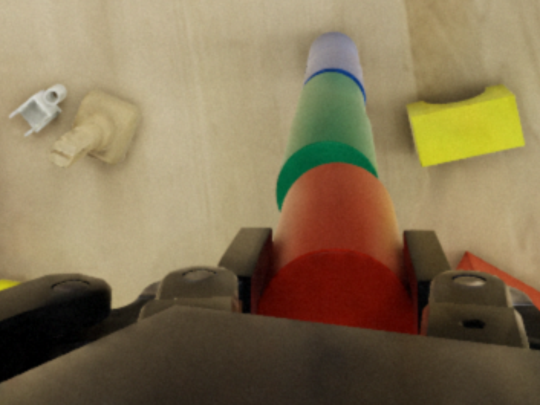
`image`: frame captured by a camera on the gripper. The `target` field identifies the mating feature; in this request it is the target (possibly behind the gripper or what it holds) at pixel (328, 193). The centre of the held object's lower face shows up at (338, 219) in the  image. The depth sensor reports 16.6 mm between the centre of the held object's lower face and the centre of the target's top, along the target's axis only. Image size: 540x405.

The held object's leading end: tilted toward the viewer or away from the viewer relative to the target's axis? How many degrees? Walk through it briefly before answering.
If it were straight, the held object would be seen about 22° from end-on
It's seen about 18° from end-on
Its tail end leans 22 - 18 = 4° toward the viewer, so its leading end points away from the viewer
=> 4° away
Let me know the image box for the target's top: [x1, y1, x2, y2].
[276, 142, 380, 245]
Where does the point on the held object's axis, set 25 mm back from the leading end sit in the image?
(337, 257)
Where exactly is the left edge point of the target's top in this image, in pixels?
(275, 192)
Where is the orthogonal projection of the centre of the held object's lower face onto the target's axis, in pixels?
(327, 217)
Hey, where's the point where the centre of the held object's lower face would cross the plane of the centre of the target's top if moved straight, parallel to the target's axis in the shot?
(338, 195)
